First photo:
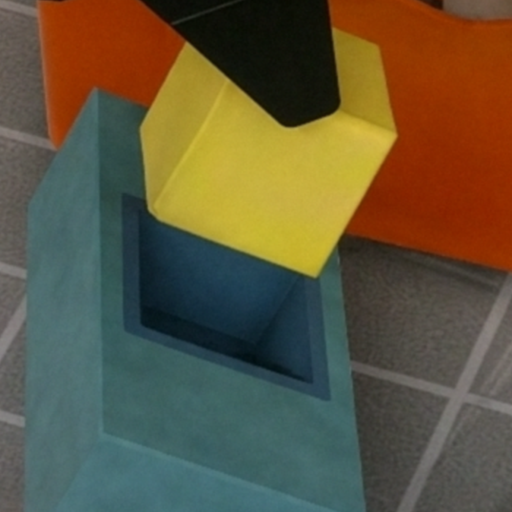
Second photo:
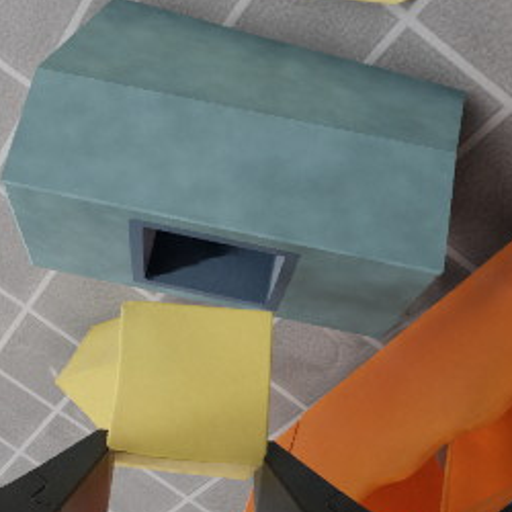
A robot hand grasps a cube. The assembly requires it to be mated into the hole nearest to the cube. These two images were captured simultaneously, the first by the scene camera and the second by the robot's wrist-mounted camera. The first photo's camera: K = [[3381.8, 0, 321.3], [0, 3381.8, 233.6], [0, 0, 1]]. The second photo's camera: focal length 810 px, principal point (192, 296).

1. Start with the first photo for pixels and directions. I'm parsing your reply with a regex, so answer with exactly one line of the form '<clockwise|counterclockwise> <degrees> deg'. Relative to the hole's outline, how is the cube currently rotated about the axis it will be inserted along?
clockwise 2 deg

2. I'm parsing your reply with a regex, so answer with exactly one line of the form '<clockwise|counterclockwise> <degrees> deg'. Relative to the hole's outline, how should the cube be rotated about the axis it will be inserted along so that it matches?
counterclockwise 2 deg

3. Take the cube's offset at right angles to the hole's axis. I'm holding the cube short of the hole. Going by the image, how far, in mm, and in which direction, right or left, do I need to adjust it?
8.7 mm, right

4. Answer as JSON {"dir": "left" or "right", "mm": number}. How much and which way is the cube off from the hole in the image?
{"dir": "left", "mm": 8.7}

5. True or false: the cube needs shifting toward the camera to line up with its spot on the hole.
False

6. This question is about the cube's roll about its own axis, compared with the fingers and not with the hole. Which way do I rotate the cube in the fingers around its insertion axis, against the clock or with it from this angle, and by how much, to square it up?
Against the clock, 2°

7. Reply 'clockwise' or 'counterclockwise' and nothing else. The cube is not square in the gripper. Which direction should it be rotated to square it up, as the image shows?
counterclockwise

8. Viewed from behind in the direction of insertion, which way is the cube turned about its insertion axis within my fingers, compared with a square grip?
Clockwise

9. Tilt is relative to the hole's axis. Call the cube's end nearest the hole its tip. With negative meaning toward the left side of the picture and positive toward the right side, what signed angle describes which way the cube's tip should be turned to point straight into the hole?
-3°

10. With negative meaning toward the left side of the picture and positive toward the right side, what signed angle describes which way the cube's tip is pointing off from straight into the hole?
+3°

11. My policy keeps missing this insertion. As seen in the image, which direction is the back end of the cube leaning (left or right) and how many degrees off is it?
Left, 3 degrees

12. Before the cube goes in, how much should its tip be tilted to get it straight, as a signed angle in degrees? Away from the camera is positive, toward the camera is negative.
+8°
